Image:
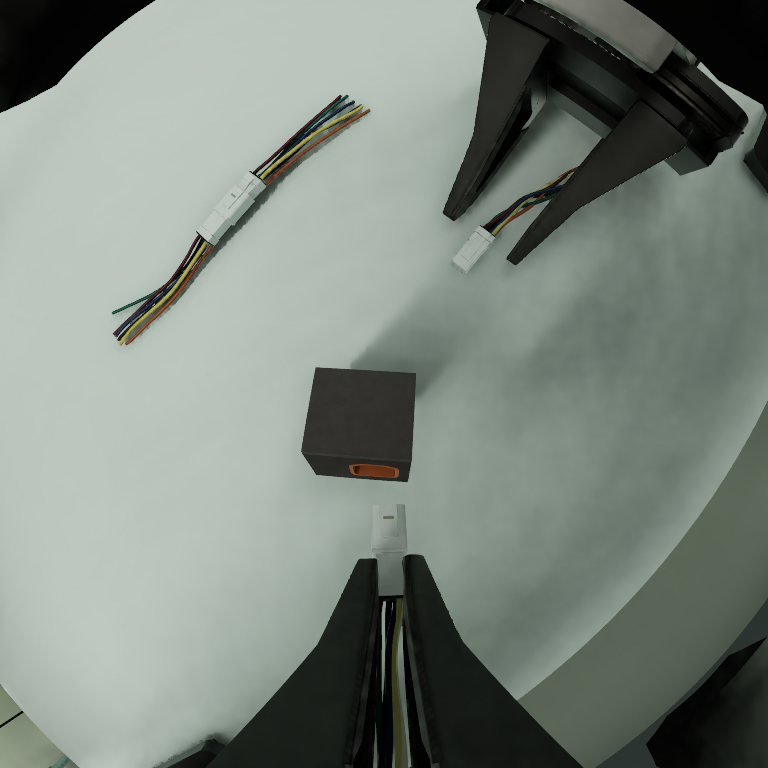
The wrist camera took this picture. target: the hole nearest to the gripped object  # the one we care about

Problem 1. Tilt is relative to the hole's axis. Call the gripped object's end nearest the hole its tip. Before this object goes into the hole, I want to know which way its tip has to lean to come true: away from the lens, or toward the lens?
Toward the lens
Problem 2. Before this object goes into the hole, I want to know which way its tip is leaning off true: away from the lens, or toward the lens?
Away from the lens
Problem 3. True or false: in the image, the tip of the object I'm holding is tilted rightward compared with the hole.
False
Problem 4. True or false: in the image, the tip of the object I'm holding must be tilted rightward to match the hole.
True
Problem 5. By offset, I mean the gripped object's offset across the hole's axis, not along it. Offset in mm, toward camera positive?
-6 mm
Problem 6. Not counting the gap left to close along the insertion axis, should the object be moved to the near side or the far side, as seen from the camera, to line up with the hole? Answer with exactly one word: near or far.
near
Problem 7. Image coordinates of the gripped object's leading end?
[388, 509]
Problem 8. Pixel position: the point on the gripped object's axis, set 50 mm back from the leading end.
[394, 684]
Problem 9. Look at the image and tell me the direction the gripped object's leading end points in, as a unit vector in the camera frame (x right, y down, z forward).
[-0.03, -0.77, 0.64]
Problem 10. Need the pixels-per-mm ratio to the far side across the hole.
0.9
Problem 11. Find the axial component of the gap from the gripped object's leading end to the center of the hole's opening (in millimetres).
10 mm
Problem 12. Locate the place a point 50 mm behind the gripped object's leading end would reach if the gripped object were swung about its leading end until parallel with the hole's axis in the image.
[374, 678]
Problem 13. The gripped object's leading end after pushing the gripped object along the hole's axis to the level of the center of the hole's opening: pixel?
[390, 478]
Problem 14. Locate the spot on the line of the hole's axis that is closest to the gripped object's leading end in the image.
[371, 504]
